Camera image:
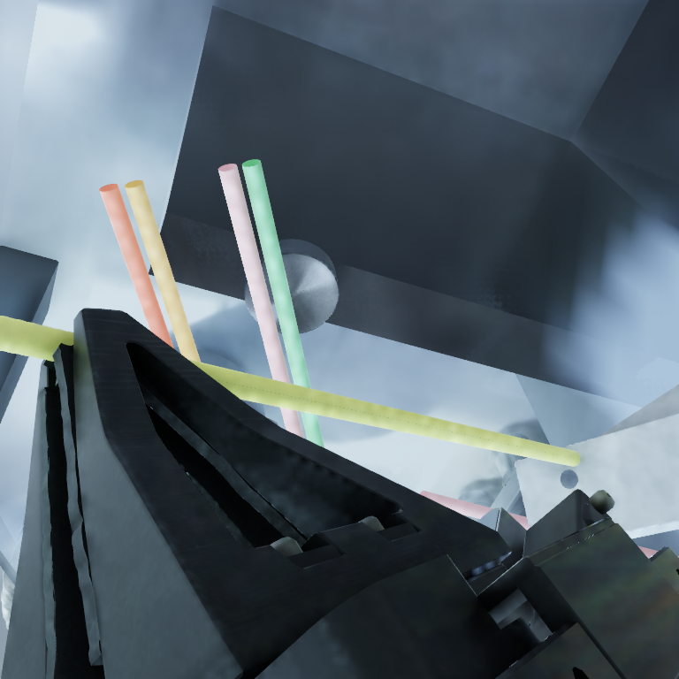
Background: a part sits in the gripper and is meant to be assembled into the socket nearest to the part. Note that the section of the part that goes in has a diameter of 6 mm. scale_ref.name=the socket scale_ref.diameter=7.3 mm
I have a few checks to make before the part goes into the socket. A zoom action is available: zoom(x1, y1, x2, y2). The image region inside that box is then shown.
zoom(520, 410, 620, 510)
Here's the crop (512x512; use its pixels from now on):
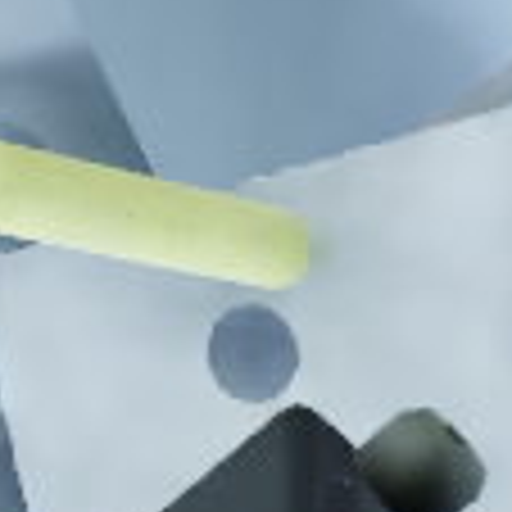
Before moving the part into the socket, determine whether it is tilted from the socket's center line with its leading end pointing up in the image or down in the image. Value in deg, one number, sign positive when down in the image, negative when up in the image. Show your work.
Leading end at (272, 247)
30 mm back along its center line: (72, 203)
If it were straight, that would be at (74, 211)
The difference has a component of 7.2 px up in the image
At about 14.95 px/mm, that's 7.2 / 14.95 = 0.5 mm
Its rear end leans asin(0.5 / 30) = 1° that way, so its leading end points down in the image
Answer: +1
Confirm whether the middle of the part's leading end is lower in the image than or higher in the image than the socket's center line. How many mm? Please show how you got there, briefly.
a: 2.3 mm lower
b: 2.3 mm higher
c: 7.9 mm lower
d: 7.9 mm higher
Leading end at (272, 247), socket at (252, 353)
Gap along the axis ≈ 4.4 mm
Pushed straight in, it lands at (298, 252)
Its miss has a component of 107.7 px up in the image
Scale that way ≈ 13.67 px/mm
Offset = 107.7 / 13.67 = 7.9 mm
Answer: d
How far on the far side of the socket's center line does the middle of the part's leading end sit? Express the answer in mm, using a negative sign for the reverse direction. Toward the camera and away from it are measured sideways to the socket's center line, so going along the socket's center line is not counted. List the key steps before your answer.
Leading end at (272, 247), socket at (252, 353)
Gap along the axis ≈ 4.4 mm
Pushed straight in, it lands at (298, 252)
Its miss has a component of 33.7 px towards the camera
Scale that way ≈ 12.93 px/mm
Offset = 33.7 / 12.93 = 2.6 mm
Answer: -2.6
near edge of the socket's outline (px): (299, 361)
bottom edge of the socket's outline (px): (246, 403)
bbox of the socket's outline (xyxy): [207, 303, 298, 403]
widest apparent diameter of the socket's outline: 100 px
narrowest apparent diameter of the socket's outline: 91 px
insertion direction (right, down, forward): [0.67, 0.19, 0.72]
